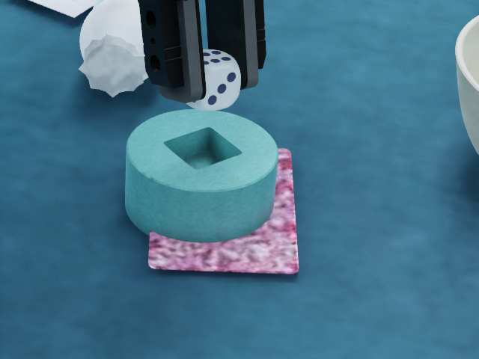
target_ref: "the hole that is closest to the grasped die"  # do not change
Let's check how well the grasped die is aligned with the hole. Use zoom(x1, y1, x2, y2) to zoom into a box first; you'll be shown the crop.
zoom(120, 0, 300, 180)
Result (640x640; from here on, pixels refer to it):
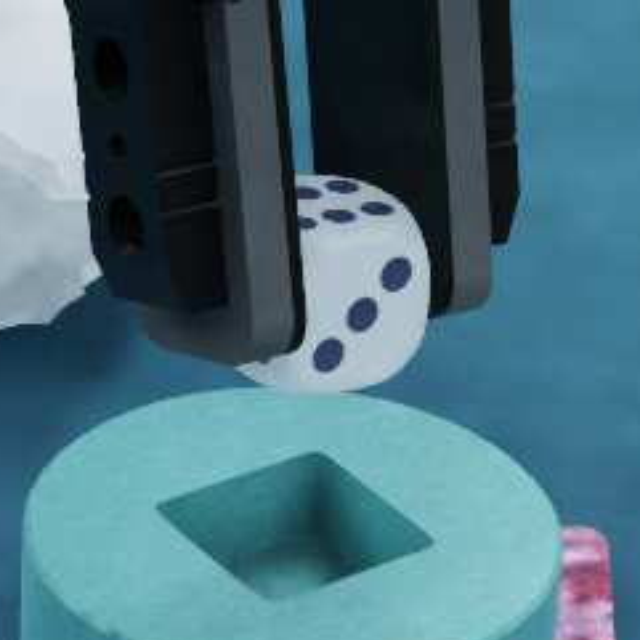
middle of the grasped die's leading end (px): [312, 362]
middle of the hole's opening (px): [294, 525]
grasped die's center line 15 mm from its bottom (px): [318, 230]
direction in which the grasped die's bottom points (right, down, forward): [-0.05, 0.88, 0.46]
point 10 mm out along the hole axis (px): [298, 445]
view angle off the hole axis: 57°
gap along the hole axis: 20.2 mm
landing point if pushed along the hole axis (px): [302, 525]
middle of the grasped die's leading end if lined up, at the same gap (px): [303, 361]
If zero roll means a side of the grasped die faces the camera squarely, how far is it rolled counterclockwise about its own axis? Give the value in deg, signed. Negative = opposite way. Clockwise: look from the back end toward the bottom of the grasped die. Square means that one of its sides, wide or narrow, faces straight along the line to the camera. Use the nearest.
34
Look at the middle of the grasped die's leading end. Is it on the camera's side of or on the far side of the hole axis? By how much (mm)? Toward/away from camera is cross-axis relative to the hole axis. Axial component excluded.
0.0 mm
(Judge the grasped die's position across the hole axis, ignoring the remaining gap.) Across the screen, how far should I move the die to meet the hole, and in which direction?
0.9 mm to the left
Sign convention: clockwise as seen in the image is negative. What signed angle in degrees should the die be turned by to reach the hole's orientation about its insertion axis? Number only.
3
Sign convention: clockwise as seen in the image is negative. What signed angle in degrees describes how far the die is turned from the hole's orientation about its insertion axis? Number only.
-3
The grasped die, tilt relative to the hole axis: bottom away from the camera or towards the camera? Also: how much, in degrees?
towards, 6°
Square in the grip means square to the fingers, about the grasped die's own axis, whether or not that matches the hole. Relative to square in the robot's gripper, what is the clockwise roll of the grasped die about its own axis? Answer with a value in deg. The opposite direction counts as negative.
2
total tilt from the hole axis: 6°
